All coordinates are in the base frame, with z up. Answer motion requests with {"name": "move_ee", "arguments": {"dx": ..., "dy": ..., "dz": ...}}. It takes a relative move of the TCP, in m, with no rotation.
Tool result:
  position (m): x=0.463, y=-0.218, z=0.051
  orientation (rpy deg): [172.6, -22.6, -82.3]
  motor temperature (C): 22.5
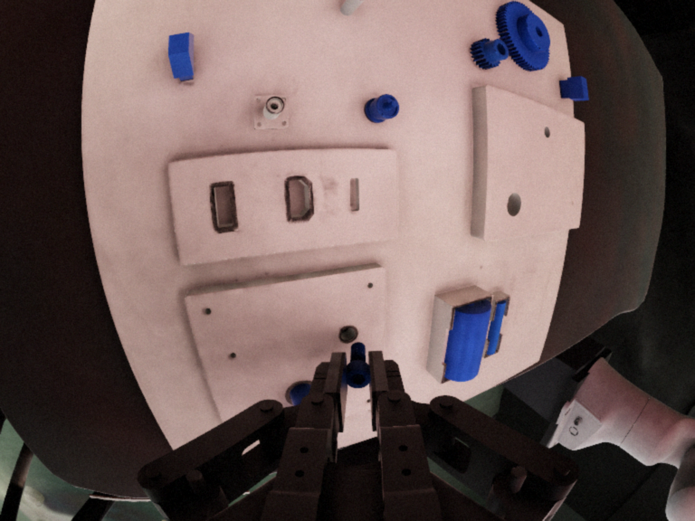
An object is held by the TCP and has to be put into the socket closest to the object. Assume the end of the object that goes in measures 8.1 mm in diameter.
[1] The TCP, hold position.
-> {"name": "move_ee", "arguments": {"dx": 0.000, "dy": 0.000, "dz": 0.000}}
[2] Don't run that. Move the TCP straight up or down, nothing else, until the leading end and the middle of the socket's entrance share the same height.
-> {"name": "move_ee", "arguments": {"dx": 0.000, "dy": 0.000, "dz": -0.012}}
